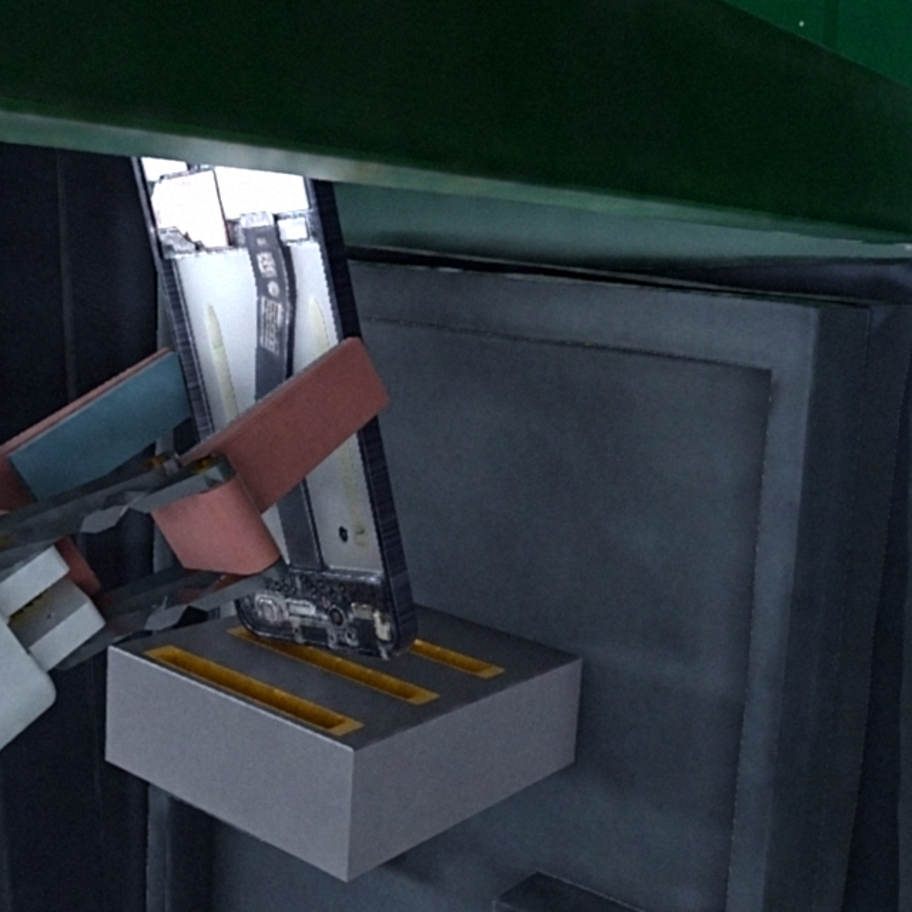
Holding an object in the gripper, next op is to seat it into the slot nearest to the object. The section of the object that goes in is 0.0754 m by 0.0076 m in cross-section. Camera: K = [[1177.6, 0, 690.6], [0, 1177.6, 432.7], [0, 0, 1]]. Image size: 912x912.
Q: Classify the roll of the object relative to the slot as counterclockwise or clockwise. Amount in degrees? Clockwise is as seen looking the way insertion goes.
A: 0°
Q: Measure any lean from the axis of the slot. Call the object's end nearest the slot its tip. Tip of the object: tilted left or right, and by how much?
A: Right by 13°
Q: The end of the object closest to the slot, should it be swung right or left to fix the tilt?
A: It should be swung left.
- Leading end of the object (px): [328, 644]
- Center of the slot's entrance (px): [327, 661]
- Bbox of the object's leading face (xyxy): [250, 629, 412, 661]
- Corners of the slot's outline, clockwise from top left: [235, 634], [257, 628], [427, 691], [406, 700]
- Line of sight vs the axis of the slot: 69°
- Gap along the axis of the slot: 6 mm
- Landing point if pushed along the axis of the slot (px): [327, 661]
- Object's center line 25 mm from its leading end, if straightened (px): [332, 567]
